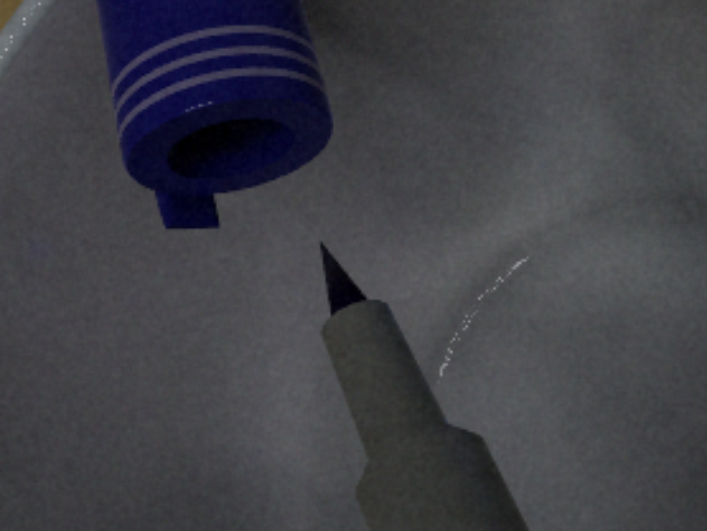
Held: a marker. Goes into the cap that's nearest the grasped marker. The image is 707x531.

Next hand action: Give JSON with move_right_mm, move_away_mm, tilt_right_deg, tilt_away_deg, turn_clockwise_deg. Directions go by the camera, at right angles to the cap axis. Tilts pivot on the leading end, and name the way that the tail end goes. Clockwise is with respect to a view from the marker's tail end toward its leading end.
{"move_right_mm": -5.4, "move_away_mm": 3.8, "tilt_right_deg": -8, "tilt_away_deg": 12, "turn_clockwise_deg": 0}
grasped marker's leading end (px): (319, 240)
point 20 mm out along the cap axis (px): (279, 372)
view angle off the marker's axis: 58°
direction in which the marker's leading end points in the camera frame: [-0.36, -0.76, 0.53]
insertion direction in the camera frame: [-0.23, -0.90, 0.37]
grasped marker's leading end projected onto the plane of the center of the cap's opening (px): (289, 115)
